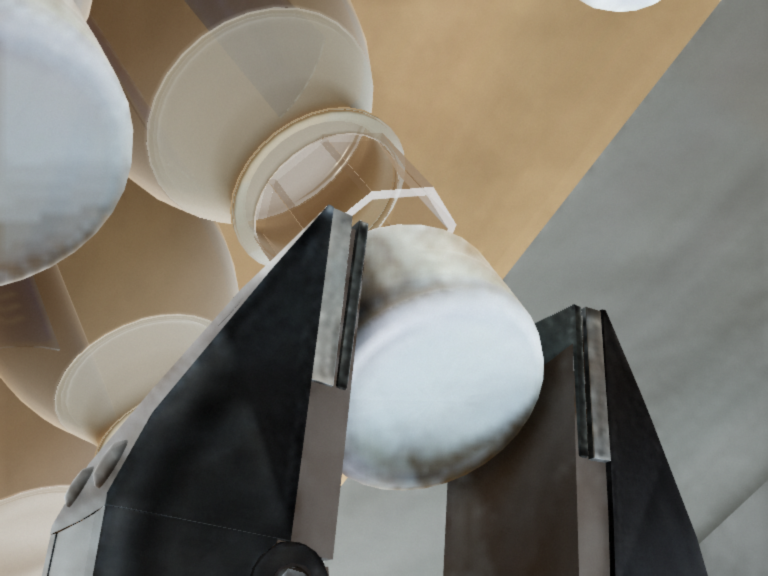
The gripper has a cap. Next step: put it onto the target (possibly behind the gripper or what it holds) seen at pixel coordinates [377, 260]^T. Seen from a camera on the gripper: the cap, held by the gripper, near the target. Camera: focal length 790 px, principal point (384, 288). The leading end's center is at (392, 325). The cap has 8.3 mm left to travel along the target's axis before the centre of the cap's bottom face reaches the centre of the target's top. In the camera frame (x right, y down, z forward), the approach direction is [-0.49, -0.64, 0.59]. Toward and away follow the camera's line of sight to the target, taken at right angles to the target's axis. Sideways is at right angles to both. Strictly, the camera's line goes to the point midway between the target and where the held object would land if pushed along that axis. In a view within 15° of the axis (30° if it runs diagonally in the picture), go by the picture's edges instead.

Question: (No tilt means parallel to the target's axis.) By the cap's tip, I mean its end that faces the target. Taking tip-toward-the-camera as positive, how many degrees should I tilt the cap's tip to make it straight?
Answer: 21 degrees
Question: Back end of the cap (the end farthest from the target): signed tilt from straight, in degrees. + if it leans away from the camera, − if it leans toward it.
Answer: -21°
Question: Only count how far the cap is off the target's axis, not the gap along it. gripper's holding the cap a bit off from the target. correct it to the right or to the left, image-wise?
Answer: to the right
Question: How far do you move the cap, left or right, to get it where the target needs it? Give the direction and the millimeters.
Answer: 4.0 mm right
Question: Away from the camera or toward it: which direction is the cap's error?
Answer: Away from the camera.
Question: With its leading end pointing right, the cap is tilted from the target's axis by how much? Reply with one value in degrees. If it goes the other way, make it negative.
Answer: 4
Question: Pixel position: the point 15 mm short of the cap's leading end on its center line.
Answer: (425, 386)
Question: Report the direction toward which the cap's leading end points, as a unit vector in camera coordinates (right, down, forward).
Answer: [-0.27, -0.47, 0.84]
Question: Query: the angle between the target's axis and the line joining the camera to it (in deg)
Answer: 52 degrees
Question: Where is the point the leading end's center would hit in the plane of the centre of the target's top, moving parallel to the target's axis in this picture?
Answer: (365, 288)
